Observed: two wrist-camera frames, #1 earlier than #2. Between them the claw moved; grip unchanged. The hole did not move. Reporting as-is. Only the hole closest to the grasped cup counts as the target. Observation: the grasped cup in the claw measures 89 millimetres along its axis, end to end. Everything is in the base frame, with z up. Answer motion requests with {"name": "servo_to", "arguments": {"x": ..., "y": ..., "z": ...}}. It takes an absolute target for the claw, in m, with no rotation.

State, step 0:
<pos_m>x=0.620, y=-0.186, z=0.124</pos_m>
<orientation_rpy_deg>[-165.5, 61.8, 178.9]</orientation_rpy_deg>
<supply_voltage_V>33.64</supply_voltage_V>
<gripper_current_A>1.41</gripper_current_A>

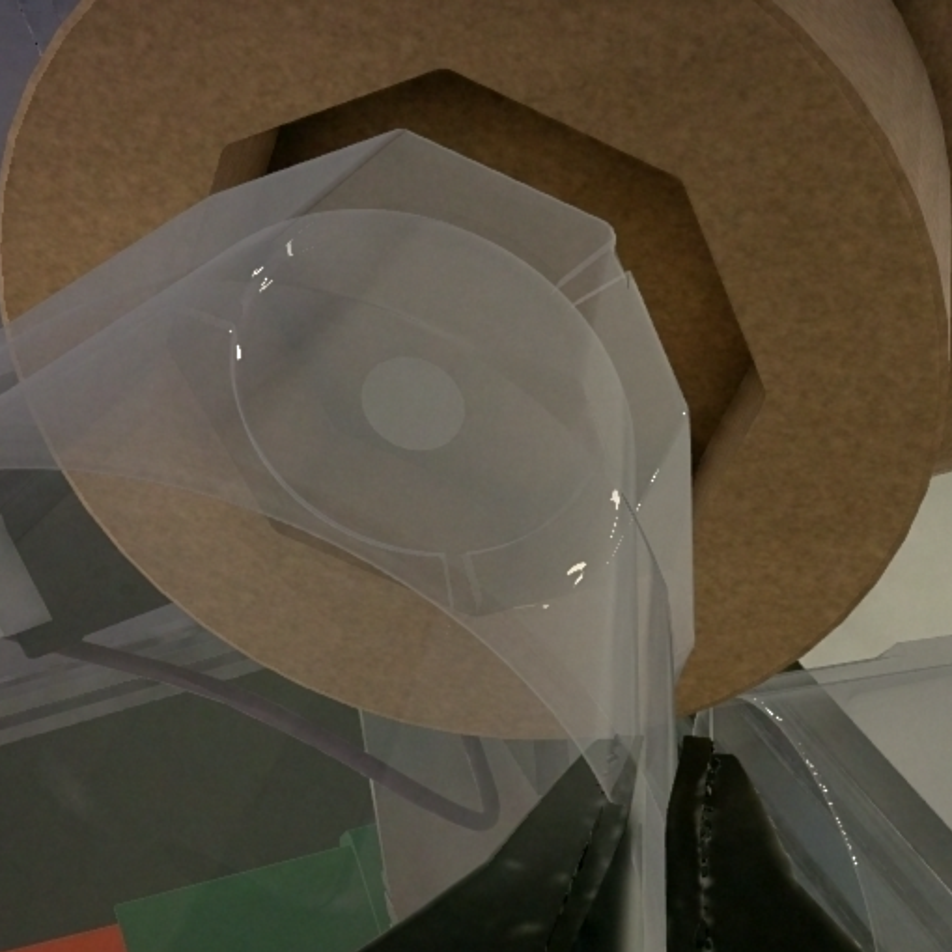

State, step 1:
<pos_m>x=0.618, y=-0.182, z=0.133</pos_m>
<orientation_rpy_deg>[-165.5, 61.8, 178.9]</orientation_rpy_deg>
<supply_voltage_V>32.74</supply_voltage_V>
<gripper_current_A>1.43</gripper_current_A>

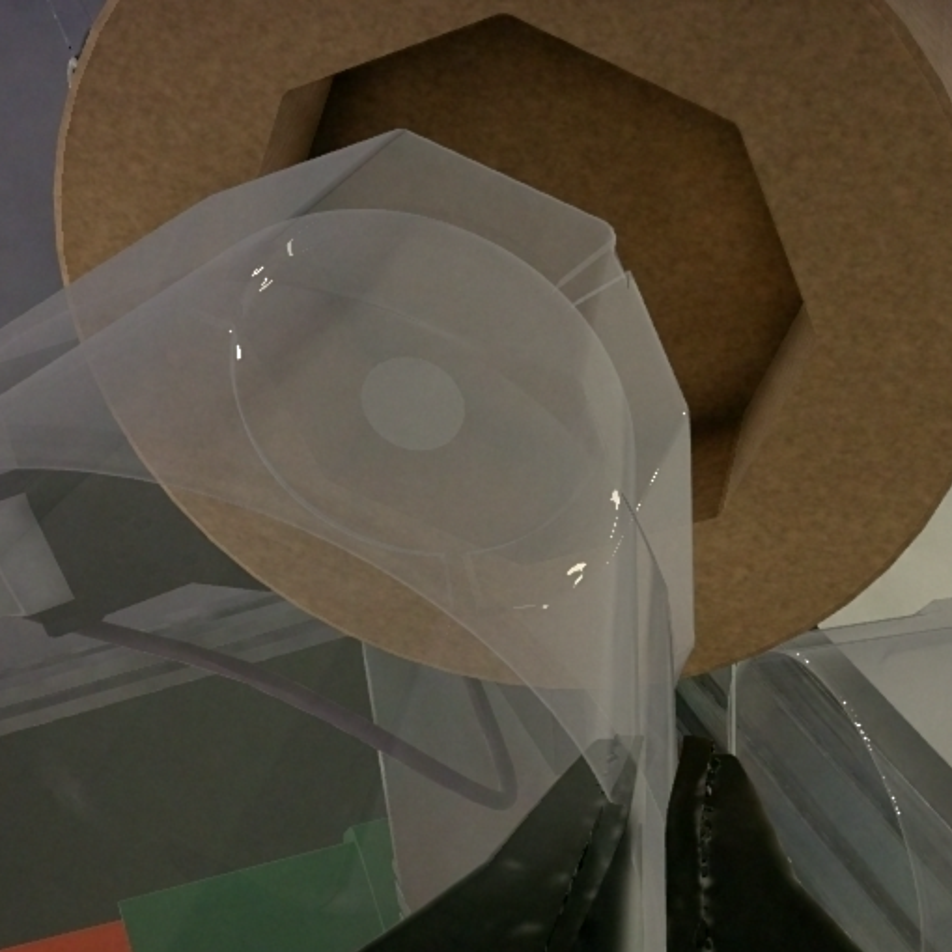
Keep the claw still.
{"name": "servo_to", "arguments": {"x": 0.618, "y": -0.182, "z": 0.133}}

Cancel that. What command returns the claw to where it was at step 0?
{"name": "servo_to", "arguments": {"x": 0.620, "y": -0.186, "z": 0.124}}
